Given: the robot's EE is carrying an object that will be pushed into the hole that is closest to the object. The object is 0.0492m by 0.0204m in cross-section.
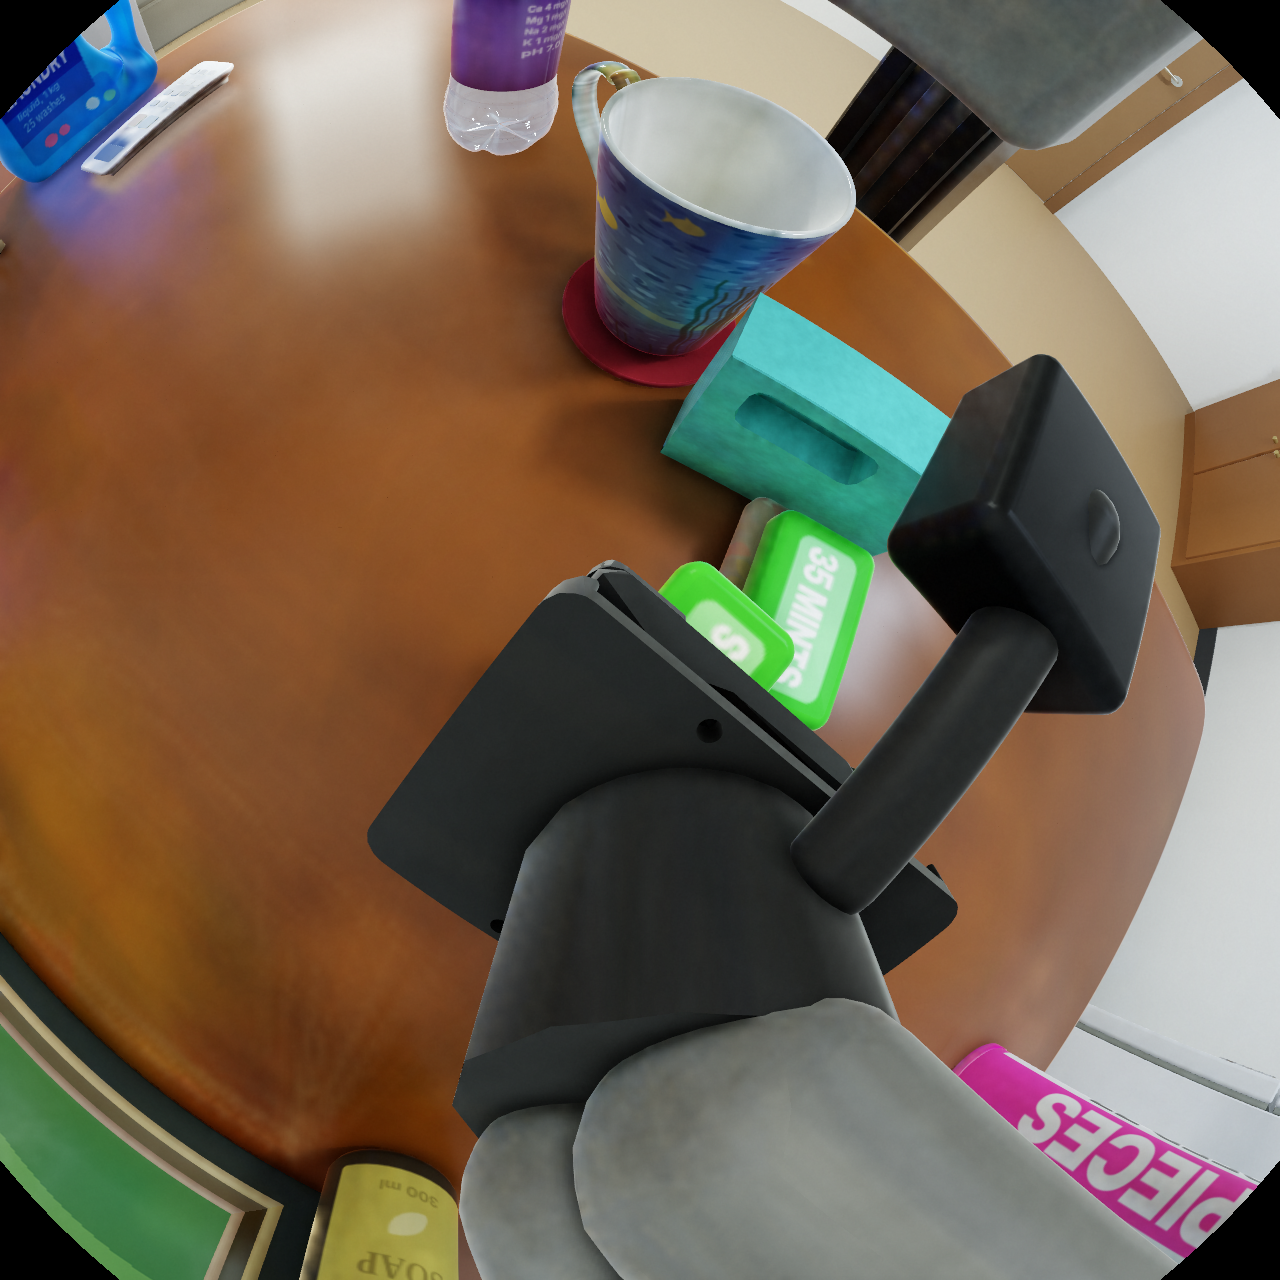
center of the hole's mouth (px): (807, 441)
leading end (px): (747, 600)
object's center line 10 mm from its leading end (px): (728, 622)
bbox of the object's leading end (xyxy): [698, 558, 795, 640]
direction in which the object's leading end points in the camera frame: [0.64, -0.77, -0.01]
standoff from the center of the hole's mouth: 60.7 mm
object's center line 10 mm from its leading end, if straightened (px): (737, 626)
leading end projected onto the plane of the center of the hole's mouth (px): (799, 455)
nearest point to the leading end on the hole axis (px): (753, 591)

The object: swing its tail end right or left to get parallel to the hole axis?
right

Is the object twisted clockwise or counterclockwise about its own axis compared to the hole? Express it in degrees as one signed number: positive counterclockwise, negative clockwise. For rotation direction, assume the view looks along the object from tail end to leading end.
+2

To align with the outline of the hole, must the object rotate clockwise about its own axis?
yes

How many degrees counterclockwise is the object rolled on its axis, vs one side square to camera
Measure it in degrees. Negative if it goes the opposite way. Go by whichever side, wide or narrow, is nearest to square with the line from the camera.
-13

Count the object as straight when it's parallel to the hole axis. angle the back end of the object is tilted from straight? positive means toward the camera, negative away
-7°

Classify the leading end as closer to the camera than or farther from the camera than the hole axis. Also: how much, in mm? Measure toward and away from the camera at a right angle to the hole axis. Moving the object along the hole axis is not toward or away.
11.0 mm farther

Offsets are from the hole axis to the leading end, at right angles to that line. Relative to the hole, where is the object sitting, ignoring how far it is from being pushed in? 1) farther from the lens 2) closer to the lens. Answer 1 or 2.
1
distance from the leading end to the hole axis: 11.0 mm
